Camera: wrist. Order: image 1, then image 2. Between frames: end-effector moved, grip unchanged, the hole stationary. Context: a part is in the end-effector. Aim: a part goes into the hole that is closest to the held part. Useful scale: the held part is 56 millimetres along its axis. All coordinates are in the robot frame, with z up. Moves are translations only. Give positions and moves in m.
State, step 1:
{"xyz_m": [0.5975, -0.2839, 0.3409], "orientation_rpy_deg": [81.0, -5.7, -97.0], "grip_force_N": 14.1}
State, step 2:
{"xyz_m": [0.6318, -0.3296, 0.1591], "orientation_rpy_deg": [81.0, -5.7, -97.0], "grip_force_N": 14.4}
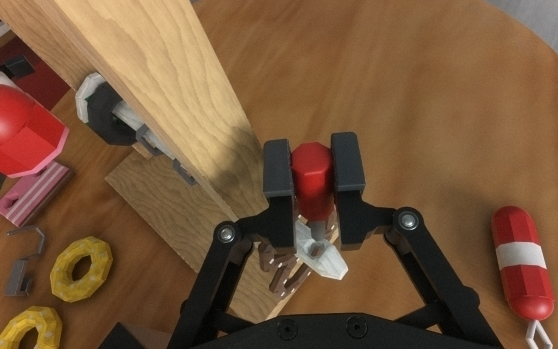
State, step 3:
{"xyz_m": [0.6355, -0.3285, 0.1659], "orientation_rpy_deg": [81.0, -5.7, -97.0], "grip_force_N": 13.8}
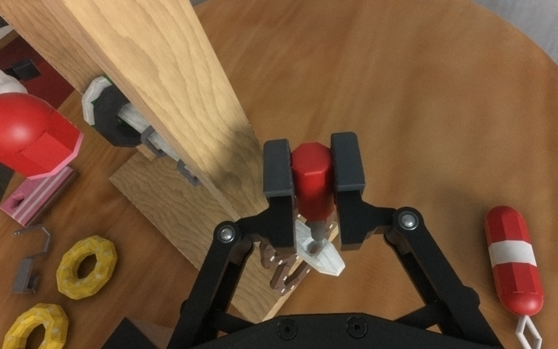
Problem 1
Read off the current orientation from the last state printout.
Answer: [81.0, -5.7, -97.0]

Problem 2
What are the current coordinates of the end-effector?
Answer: [0.6355, -0.3285, 0.1659]

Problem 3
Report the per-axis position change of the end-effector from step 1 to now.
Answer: [0.0380, -0.0446, -0.1750]

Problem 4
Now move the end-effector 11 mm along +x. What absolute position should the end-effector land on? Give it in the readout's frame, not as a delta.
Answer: [0.6465, -0.3285, 0.1659]
